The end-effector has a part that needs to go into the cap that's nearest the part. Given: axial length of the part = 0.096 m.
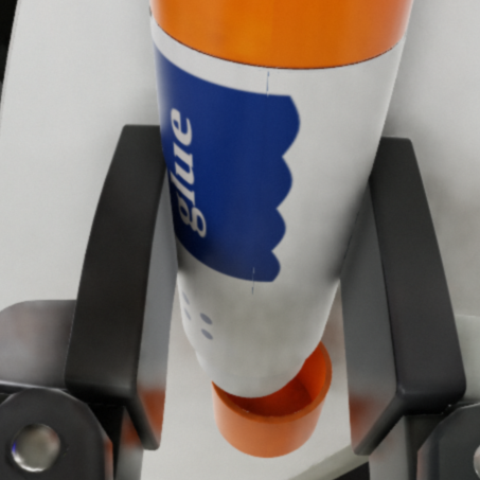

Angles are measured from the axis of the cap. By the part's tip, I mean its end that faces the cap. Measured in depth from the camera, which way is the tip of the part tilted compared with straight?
Away from the camera
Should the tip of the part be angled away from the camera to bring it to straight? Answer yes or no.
no
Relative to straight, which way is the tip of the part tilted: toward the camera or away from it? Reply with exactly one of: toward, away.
away
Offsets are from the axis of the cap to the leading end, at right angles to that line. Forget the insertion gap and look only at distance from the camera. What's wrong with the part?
Too far from the camera.
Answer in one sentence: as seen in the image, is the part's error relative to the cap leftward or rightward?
Its error is leftward.
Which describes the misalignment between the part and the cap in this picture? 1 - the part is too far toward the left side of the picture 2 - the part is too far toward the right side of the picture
1
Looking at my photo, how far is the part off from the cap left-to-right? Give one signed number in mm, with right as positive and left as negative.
-4.9 mm
